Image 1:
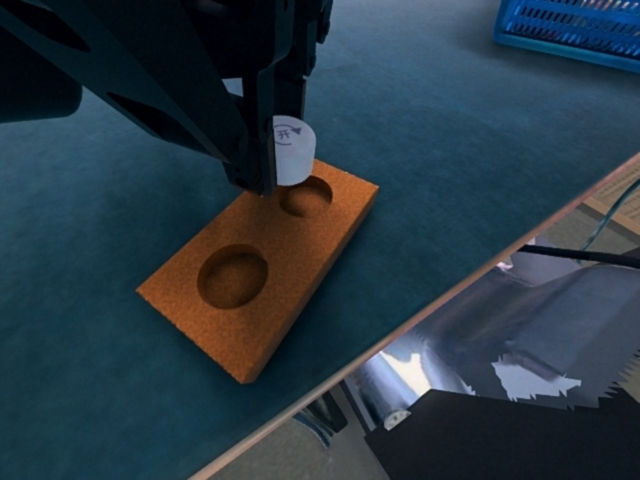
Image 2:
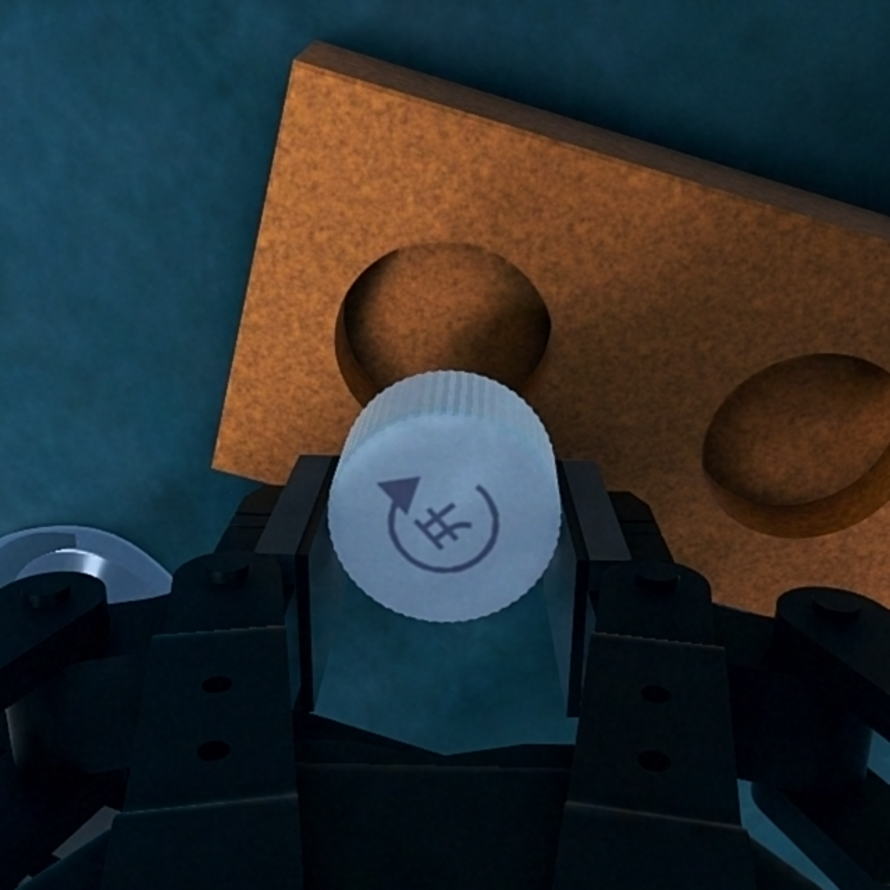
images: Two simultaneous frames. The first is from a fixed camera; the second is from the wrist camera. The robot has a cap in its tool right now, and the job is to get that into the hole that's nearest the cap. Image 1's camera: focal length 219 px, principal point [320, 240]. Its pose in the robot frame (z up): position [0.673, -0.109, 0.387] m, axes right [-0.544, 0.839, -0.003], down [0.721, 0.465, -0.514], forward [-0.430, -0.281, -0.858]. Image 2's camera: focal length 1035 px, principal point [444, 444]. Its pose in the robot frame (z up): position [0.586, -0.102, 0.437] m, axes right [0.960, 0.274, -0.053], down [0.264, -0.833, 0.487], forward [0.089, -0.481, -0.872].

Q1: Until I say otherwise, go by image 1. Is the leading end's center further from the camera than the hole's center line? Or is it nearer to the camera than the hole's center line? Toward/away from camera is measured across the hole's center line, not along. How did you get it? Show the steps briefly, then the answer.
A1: Image 1: leading end at [284, 163], hole at [304, 194]
Image 2: leading end at [448, 471], hole at [443, 346]
Let g be the gap along the axis, d the offset away from image 1's camera, and s the offset to the right in image 1
s ≈ -9.7 mm
In image 1 it looks 17.7 mm out along the axis: 0.68 g + 0.73 d + 0.04 s = 17.7
In image 2 it looks 3.2 mm across the axis (right is positive): -0.84 d - 0.54 s = 3.2
Solving: g = 24.0 mm, d = 2.4 mm
=> Further
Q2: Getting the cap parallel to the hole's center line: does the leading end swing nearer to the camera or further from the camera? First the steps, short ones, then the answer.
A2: If it were straight, the cap would be seen about 51° from end-on
It's seen about 46° from end-on
Its tail end leans 51 - 46 = 5° nearer to the camera, so its leading end points further from the camera
=> Nearer
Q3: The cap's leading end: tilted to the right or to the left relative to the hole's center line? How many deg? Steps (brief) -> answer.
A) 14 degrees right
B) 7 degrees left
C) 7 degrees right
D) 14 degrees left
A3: Leading end at [284, 163]
10 mm back along its center line: [284, 149]
If it were straight, that would be at [281, 148]
The difference has a component of 2.5 px to the right
At about 1.95 px/mm, that's 2.5 / 1.95 = 1.3 mm
Its tail end leans asin(1.3 / 10) = 7° that way, so its leading end points to the left
=> B
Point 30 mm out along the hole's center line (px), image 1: [301, 155]
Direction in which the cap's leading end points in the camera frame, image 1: [-0.14, 0.46, 0.88]
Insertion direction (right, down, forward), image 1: [0.00, 0.51, 0.86]
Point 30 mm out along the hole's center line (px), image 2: [432, 433]
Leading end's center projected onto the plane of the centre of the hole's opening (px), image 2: [455, 399]
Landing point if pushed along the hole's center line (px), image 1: [289, 193]
